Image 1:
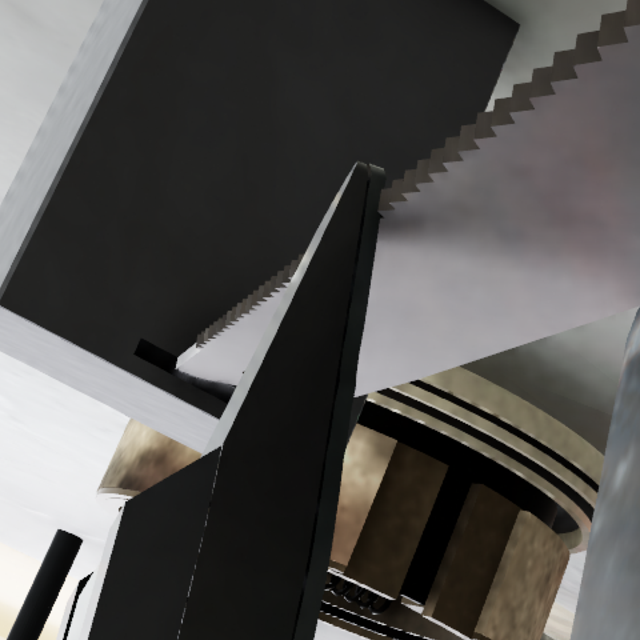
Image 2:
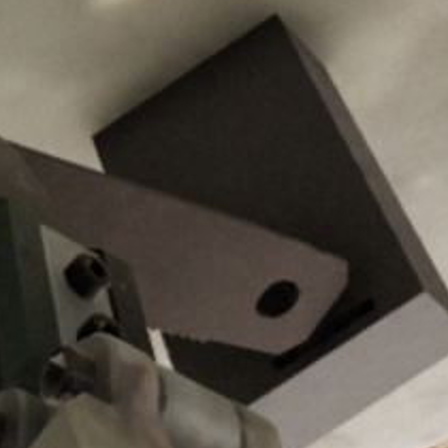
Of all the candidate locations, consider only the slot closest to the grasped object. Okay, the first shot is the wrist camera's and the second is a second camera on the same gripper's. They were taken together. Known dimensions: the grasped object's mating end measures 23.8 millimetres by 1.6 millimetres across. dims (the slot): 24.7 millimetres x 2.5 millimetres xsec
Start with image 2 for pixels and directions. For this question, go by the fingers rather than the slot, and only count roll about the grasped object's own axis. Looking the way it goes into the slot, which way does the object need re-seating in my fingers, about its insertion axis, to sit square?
Clockwise
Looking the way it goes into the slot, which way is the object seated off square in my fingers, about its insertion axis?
Counterclockwise
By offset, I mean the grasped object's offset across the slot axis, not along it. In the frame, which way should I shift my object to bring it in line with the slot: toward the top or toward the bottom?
bottom
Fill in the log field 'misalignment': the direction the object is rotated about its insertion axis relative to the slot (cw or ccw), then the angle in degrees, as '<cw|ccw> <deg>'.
ccw 14
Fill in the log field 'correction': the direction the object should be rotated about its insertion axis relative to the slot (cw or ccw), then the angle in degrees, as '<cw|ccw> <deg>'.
cw 14
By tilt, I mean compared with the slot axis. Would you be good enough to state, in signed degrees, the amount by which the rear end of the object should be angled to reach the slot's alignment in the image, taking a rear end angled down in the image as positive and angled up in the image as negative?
-8°
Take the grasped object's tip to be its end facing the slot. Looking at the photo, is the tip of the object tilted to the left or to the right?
To the right.
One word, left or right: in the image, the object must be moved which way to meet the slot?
left
